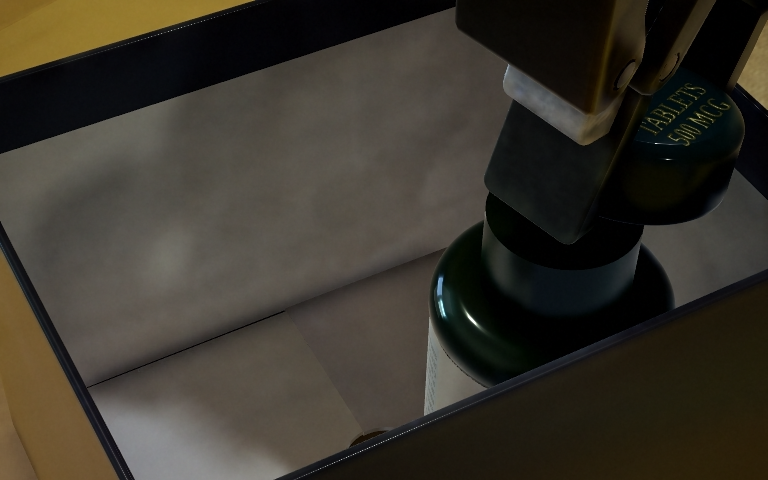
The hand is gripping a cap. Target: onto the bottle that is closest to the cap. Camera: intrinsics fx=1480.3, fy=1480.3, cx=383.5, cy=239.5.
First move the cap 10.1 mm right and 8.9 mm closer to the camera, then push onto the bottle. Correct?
Not yet. That move goes the wrong way. Tilt the cap's back end 3.6° left and 11.1° closer to the camera, pivoting on its leading end. Move the cap 10.1 mm left and 8.9 mm closer to the camera. Then guide it straight on.
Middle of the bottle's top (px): (564, 212)
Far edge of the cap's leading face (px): (630, 119)
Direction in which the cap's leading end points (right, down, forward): [-0.12, 0.81, 0.58]
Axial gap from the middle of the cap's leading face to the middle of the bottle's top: 5.4 mm
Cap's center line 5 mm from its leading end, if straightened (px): (628, 149)
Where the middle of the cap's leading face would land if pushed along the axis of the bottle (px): (621, 189)
